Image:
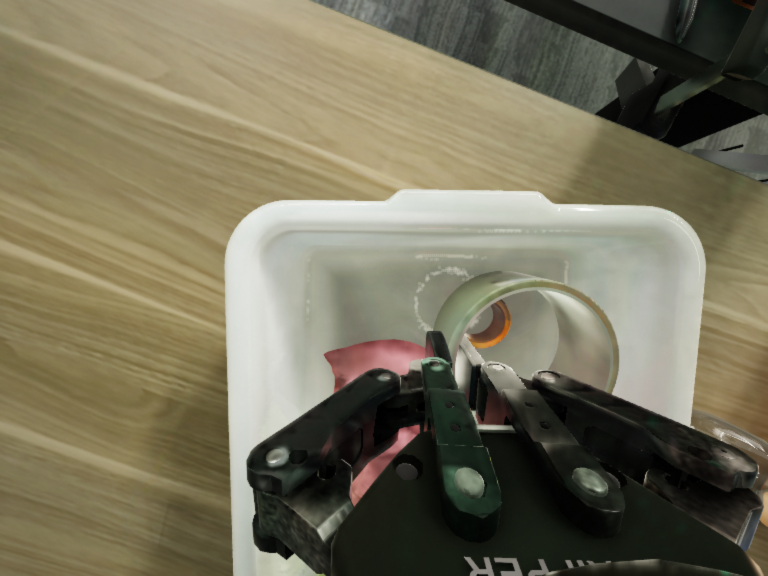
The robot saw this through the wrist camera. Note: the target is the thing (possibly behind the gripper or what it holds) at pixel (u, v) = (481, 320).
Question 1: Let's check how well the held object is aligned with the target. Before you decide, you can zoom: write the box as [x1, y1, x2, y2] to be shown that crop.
[400, 230, 620, 450]
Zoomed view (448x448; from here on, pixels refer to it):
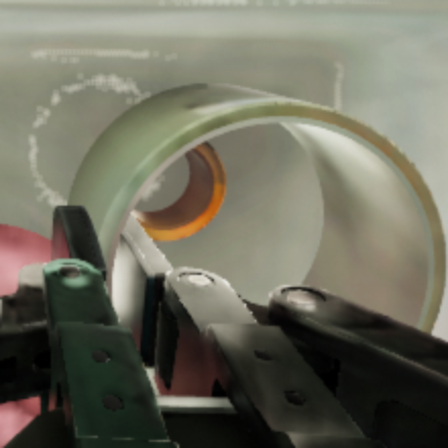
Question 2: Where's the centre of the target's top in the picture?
[165, 184]
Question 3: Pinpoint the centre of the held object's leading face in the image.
[201, 222]
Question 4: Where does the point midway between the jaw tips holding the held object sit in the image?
[91, 244]
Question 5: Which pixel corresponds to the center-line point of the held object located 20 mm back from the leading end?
[227, 245]
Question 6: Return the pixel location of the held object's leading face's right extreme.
[343, 223]
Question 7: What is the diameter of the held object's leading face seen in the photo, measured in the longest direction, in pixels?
280
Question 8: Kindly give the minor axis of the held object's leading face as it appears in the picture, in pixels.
264
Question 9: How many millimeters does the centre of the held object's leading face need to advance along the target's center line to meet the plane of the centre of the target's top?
48.6 mm
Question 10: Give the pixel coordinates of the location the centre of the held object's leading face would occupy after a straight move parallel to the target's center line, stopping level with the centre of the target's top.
[156, 190]
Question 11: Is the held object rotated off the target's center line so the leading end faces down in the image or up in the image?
Up
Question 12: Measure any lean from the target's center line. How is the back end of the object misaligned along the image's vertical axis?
Tilted down
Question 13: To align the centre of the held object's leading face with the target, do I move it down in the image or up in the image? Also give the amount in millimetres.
2.2 mm up
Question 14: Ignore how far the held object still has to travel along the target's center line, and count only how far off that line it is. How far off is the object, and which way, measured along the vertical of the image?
2.2 mm toward the bottom
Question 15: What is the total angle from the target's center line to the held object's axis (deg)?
3
